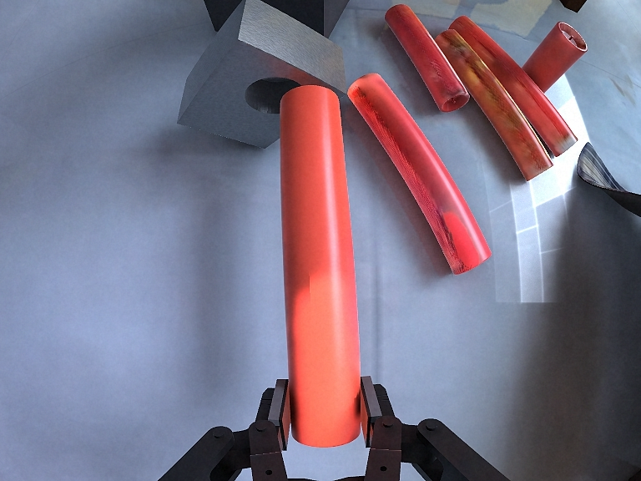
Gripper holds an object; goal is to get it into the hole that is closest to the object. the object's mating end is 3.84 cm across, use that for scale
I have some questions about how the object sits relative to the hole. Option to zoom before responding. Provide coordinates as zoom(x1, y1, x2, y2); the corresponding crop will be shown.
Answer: zoom(150, 0, 480, 330)
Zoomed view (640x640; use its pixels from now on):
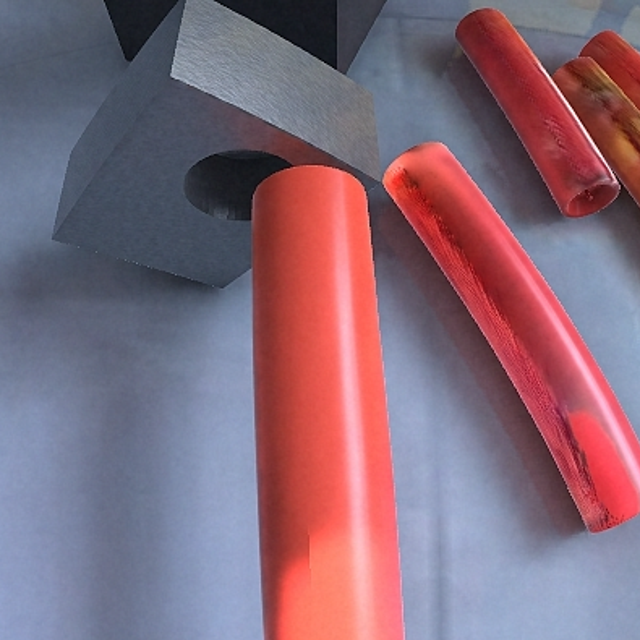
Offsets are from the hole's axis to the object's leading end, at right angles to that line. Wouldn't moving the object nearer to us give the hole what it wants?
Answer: No
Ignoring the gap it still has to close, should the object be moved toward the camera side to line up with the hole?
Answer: No
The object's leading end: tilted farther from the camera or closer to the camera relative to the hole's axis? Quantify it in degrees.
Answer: 0°
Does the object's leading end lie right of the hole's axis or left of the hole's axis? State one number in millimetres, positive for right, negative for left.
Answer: +23.0
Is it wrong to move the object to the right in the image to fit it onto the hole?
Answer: Yes
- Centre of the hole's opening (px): (243, 187)
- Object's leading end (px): (309, 199)
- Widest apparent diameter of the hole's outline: 120 px
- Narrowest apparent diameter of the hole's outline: 71 px
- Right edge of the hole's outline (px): (303, 187)
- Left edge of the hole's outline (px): (183, 189)
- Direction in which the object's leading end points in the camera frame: [-0.04, -0.98, 0.19]
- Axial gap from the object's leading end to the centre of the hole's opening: 12.3 mm
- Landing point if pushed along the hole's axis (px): (308, 171)
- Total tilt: 1°
